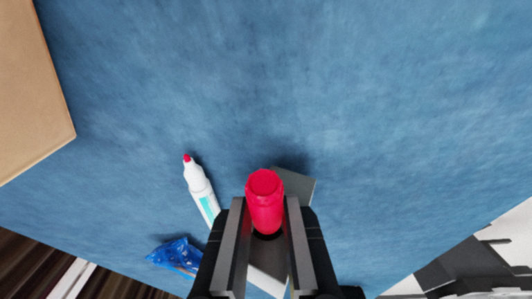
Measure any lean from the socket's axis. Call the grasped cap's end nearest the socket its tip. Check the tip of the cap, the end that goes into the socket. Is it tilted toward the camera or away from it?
Away from it

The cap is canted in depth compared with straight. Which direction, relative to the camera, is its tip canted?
Away from the camera

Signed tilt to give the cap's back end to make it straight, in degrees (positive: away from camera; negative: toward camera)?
+10°
